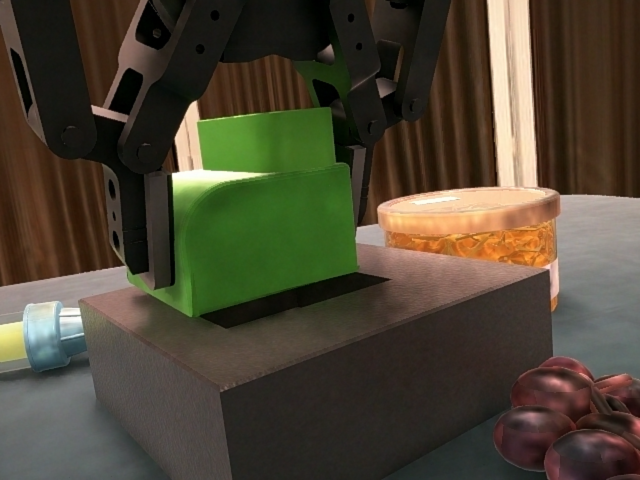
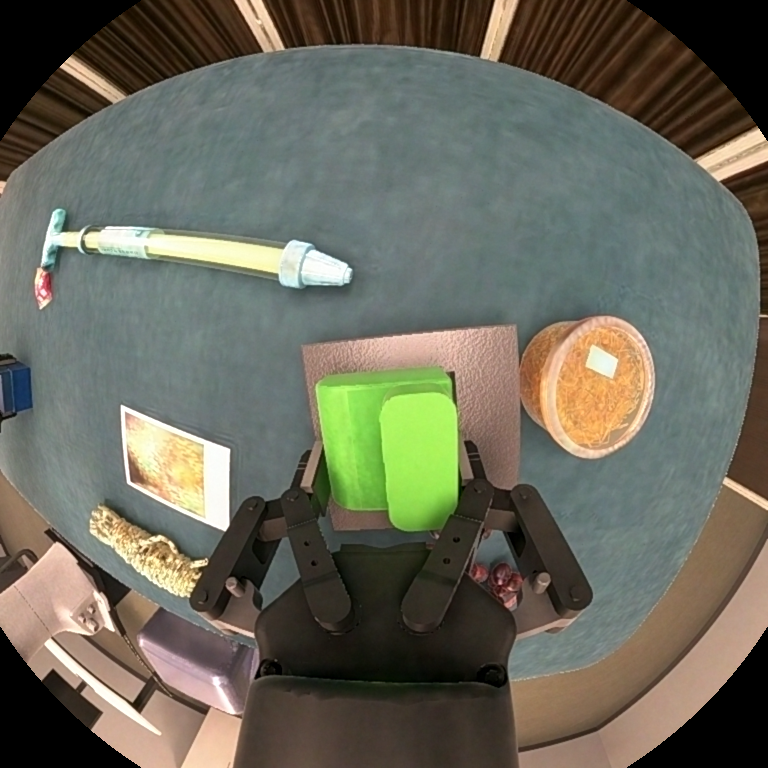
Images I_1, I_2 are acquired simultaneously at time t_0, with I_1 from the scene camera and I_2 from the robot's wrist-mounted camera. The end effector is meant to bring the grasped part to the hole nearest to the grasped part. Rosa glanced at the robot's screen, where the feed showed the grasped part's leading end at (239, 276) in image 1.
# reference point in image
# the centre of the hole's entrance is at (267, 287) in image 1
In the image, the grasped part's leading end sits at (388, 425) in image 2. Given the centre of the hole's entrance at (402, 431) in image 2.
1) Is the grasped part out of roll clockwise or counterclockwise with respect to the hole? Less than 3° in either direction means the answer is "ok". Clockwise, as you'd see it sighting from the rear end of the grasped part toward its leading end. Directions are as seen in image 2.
ok
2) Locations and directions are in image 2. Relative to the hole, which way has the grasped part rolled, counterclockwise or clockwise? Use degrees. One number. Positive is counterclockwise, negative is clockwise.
-1
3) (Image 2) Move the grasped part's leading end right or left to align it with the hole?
Right
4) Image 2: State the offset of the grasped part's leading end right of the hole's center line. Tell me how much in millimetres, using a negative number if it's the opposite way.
-9
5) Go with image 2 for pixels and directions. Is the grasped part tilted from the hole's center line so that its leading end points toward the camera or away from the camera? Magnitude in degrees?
Toward, 2°
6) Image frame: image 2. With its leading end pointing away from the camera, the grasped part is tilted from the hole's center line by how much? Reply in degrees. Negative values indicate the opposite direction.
-2
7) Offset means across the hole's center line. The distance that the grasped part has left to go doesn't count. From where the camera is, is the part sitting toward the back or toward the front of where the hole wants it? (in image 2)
front
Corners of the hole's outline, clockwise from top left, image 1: (150, 295), (292, 259), (393, 279), (229, 330)
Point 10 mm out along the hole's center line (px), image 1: (264, 260)
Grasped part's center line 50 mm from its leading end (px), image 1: (221, 137)
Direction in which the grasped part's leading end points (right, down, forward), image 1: [0.09, 0.97, 0.20]
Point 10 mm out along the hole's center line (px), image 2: (402, 437)
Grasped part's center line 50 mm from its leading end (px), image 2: (382, 464)
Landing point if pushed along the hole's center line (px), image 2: (388, 423)
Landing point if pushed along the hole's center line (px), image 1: (241, 290)
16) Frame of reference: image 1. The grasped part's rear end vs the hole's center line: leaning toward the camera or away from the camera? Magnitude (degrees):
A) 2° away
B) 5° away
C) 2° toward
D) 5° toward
C
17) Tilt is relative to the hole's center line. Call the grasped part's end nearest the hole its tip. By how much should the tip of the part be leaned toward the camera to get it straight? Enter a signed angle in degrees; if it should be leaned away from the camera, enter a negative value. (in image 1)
2°
